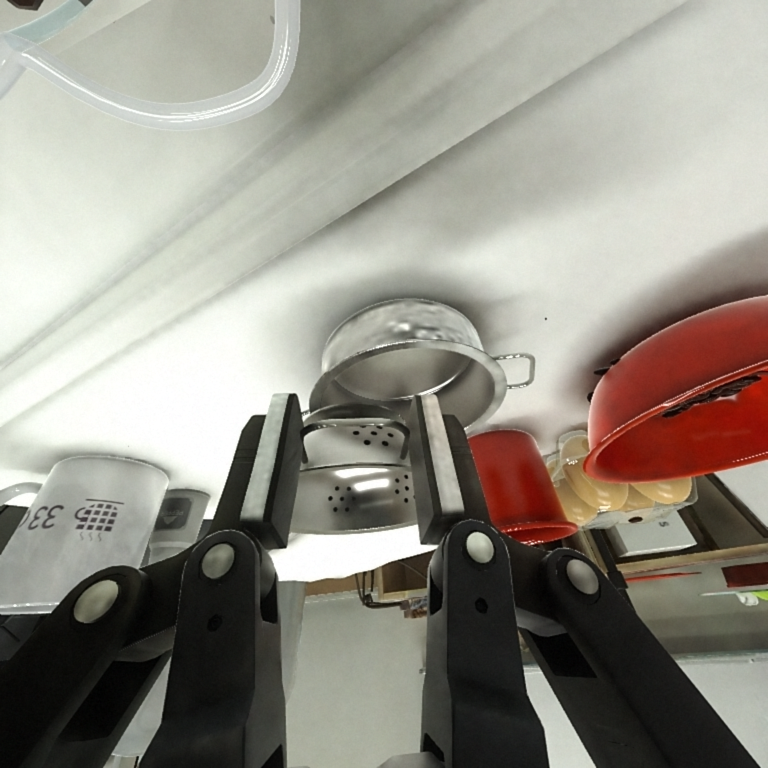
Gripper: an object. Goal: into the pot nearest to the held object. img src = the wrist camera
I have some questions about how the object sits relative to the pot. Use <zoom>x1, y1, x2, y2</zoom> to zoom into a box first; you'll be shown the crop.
<zoom>170, 210, 600, 640</zoom>
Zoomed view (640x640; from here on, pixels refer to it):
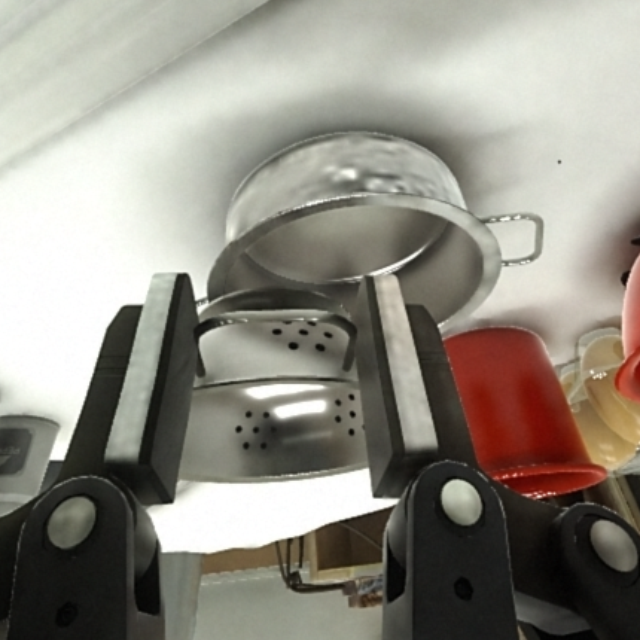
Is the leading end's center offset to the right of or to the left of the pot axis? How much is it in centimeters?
2.94 cm left
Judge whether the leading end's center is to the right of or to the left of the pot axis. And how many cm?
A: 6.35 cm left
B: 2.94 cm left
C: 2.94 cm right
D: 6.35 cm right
B
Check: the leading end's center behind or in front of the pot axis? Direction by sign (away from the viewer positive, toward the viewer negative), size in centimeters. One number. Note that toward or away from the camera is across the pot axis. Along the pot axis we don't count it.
1.15
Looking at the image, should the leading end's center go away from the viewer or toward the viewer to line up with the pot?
toward
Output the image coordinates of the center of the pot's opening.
(354, 296)
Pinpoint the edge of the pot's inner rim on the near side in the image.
(359, 207)
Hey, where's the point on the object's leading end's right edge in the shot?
(351, 323)
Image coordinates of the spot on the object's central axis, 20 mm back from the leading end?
(274, 382)
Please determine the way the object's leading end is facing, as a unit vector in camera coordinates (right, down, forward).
[-0.08, -0.79, 0.61]
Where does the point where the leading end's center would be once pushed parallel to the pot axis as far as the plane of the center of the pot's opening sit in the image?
(273, 320)
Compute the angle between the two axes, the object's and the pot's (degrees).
0
